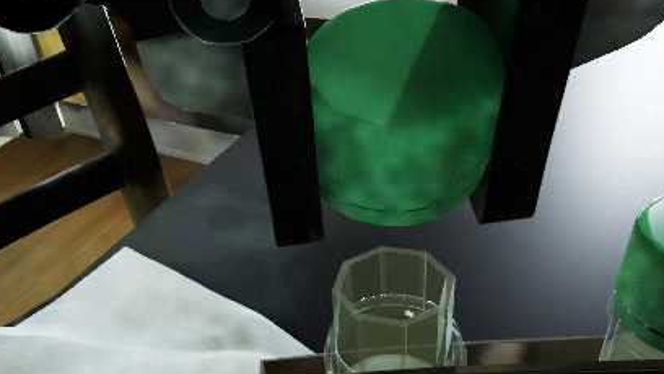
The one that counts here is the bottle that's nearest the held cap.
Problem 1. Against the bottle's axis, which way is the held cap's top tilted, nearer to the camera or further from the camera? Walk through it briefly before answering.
If it were straight, the held cap would be seen about 58° from end-on
It's seen about 41° from end-on
Its top leans 58 - 41 = 17° nearer to the camera, so its bottom points further from the camera
Final answer: Nearer
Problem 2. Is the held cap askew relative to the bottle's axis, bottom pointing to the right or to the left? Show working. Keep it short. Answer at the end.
Bottom at (393, 156)
10 mm back along its center line: (395, 106)
If it were straight, that would be at (392, 93)
The difference has a component of 2.8 px to the right
At about 7.71 px/mm, that's 2.8 / 7.71 = 0.4 mm
Its top leans asin(0.4 / 10) = 2° that way, so its bottom points to the left
Final answer: Left
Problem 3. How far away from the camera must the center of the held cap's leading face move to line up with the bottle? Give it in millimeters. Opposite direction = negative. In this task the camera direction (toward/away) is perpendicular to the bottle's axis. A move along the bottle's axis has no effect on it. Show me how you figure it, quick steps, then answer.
Bottom at (393, 156), bottle at (392, 283)
Gap along the axis ≈ 26.8 mm
Pushed straight on, it lands at (394, 291)
Its miss has a component of 7.9 px nearer to the camera
Scale that way ≈ 3.96 px/mm
Offset = 7.9 / 3.96 = 2.0 mm
Final answer: +2.0
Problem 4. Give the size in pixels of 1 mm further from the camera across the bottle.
3.9
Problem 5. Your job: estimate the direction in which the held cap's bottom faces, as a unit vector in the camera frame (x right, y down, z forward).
[0.18, 0.54, 0.82]
